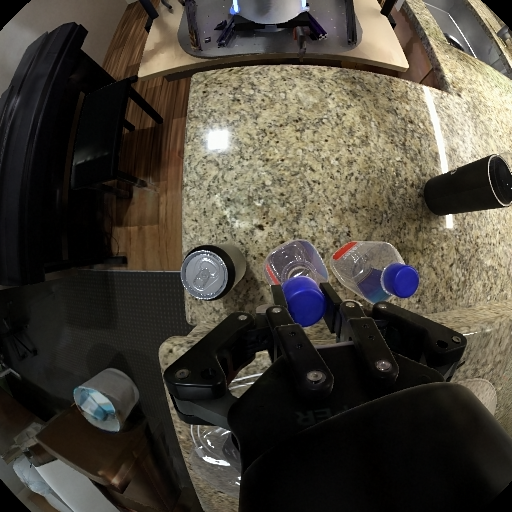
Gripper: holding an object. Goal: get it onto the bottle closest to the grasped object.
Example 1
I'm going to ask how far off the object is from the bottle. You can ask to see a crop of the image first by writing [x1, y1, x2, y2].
[250, 230, 350, 330]
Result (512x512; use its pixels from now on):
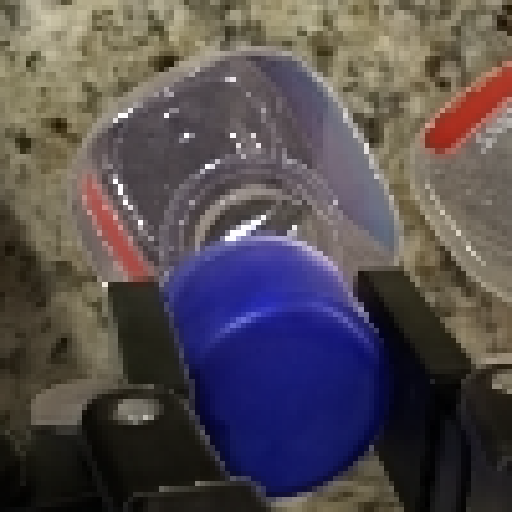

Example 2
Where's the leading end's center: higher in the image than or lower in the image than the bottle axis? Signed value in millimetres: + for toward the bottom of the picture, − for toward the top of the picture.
6.4

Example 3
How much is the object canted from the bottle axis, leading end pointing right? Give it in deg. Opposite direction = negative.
-5

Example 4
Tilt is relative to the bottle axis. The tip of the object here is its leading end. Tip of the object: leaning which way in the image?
Left

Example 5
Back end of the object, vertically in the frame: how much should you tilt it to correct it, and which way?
11°, up

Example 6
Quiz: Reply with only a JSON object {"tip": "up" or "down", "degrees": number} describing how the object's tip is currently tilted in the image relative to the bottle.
{"tip": "up", "degrees": 11}

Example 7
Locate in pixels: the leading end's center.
(252, 332)

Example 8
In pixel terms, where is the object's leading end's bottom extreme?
(244, 425)

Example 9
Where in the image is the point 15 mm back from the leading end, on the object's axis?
(271, 379)

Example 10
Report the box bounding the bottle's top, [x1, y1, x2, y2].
[186, 185, 342, 339]

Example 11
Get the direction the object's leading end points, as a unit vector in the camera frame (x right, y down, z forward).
[-0.01, -0.26, 0.97]

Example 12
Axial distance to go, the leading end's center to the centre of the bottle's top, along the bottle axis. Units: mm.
Hard to tell when looking along the axis: about 11 to 31 mm. A side view would help.
